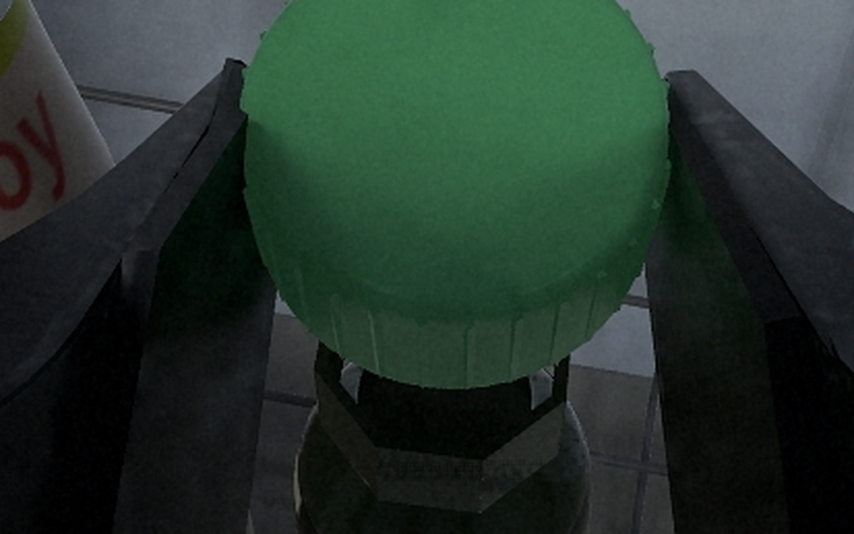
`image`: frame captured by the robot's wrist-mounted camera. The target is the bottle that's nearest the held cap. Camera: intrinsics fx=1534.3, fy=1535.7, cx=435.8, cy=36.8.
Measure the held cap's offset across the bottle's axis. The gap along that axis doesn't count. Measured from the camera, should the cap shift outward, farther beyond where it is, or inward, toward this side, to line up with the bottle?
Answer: Outward

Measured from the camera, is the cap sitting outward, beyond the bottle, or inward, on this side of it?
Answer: Inward

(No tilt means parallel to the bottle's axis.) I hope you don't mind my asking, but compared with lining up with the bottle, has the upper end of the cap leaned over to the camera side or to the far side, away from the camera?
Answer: Camera side

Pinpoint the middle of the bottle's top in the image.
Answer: x=447, y=336

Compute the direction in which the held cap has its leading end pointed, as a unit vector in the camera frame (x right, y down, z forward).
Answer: [0.01, 0.51, 0.86]

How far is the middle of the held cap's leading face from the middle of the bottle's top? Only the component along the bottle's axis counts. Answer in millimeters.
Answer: 41 mm

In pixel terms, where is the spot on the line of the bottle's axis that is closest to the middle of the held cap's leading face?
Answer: x=447, y=125

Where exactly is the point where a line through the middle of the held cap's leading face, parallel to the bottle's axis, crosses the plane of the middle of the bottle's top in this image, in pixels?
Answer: x=452, y=401

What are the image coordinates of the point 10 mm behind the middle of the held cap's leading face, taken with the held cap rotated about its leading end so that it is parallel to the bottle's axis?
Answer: x=453, y=133
